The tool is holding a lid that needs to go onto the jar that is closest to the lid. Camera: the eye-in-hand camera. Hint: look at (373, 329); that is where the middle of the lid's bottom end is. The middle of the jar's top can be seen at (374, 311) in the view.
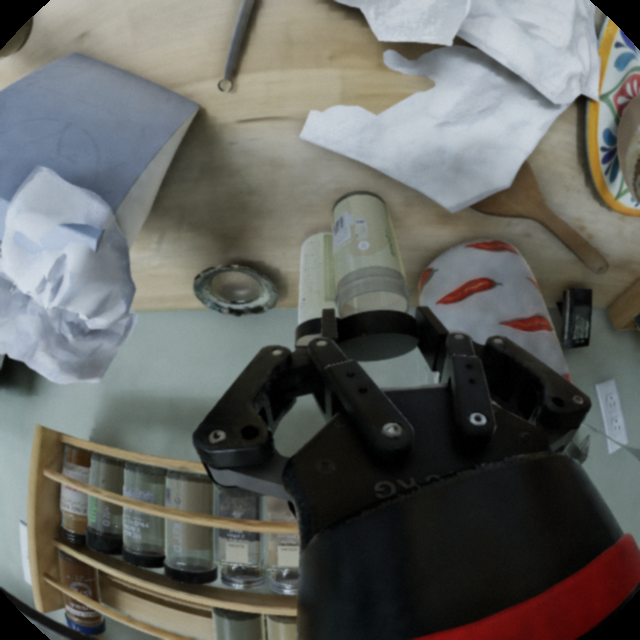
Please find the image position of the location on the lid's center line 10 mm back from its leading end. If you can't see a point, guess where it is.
(375, 344)

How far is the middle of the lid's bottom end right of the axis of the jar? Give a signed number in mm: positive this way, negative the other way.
-1.9

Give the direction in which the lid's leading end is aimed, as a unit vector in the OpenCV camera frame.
[-0.03, -0.91, 0.42]

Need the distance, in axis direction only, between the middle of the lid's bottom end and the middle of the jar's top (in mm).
14.7 mm

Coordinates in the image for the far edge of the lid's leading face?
(375, 343)

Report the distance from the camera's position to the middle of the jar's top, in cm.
18.4 cm

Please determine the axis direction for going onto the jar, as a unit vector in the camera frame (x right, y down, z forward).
[-0.01, -0.87, 0.50]

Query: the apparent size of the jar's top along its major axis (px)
74 px

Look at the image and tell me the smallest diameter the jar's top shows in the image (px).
38 px

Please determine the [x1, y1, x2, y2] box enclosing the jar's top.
[337, 289, 410, 328]

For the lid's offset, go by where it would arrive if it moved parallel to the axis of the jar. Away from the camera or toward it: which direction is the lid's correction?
Away from the camera.

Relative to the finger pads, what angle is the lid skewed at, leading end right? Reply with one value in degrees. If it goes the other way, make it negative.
0

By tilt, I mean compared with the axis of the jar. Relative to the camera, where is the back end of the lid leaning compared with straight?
Away from the camera

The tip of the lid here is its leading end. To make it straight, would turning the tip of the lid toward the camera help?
No

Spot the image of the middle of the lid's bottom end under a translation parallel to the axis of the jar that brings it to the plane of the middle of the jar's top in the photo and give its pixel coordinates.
(371, 308)
